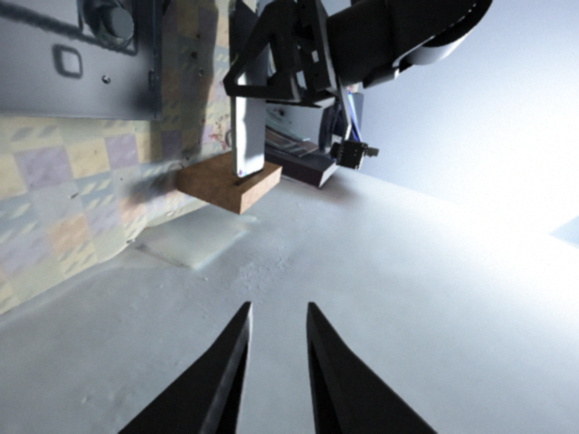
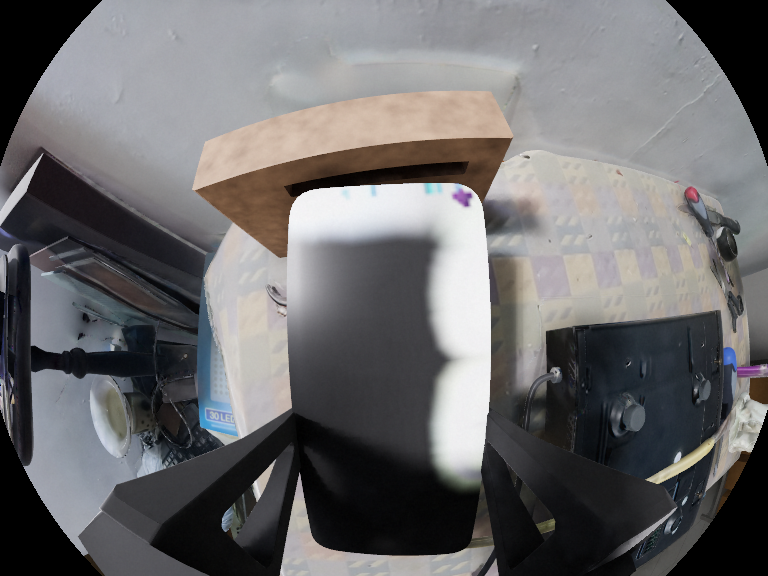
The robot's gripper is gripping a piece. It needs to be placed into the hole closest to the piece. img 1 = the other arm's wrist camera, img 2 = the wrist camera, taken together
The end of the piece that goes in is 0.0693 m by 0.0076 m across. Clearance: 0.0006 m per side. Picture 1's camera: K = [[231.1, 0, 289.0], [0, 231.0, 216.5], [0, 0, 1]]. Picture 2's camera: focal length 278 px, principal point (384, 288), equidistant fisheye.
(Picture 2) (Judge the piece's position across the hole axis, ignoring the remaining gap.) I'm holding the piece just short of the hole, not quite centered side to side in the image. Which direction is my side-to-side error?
Rightward.
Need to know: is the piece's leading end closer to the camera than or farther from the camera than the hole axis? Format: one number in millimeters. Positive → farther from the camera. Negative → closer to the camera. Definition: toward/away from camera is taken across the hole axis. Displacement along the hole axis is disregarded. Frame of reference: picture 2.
-0.4
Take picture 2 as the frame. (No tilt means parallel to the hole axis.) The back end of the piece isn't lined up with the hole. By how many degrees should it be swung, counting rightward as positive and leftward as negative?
+5°
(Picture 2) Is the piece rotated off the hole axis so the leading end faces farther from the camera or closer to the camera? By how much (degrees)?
9° closer
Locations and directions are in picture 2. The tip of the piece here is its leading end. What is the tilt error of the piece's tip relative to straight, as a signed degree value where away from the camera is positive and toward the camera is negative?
-9°
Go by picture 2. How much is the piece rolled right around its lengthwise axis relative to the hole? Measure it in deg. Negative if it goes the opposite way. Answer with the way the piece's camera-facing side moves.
0
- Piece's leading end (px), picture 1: (249, 172)
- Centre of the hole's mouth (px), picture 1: (249, 176)
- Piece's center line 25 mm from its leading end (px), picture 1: (249, 152)
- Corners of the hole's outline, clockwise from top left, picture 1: (231, 184), (258, 167), (264, 169), (238, 186)
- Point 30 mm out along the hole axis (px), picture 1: (252, 153)
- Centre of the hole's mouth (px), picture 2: (375, 176)
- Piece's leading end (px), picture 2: (384, 187)
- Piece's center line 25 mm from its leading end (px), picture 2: (386, 254)
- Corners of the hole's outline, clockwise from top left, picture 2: (283, 186), (469, 161), (465, 174), (291, 197)
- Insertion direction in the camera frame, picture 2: [-0.10, -0.97, 0.22]
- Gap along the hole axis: 6.0 mm
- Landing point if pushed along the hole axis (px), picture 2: (382, 174)
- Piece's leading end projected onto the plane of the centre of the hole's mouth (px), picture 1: (248, 177)
